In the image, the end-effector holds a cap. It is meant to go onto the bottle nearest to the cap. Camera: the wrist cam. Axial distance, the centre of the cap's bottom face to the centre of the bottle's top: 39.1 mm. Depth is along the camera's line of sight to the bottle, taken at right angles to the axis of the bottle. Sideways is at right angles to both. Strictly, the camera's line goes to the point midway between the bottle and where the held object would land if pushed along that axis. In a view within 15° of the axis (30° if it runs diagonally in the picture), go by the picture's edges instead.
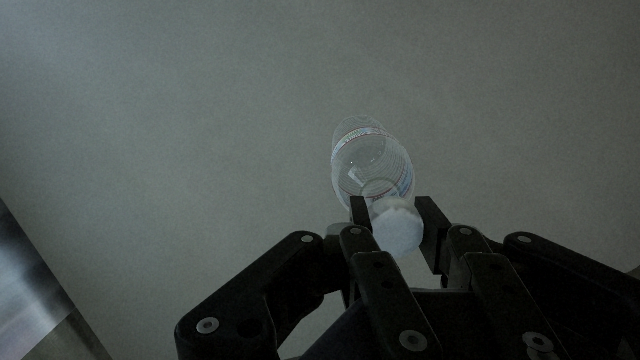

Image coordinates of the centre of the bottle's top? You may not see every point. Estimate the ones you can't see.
(382, 203)
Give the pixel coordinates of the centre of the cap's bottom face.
(390, 222)
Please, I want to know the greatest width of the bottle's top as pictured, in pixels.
37 px
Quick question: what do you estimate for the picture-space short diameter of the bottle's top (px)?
33 px
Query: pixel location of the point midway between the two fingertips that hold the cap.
(387, 212)
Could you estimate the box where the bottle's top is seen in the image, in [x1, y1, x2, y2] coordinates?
[364, 186, 400, 220]
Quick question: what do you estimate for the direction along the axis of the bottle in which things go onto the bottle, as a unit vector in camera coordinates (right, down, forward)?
[0.03, -0.32, 0.95]
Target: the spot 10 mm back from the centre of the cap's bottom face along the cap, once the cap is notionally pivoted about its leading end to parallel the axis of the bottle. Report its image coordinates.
(394, 232)
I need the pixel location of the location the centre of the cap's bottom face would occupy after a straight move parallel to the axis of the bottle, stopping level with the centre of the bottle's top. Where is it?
(379, 193)
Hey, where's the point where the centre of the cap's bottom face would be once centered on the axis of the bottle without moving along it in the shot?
(393, 234)
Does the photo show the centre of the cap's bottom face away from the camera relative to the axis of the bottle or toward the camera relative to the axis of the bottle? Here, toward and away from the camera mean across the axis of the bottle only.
toward
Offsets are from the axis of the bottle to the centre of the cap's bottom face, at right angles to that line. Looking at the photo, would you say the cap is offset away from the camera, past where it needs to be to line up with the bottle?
No
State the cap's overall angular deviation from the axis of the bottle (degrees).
1°
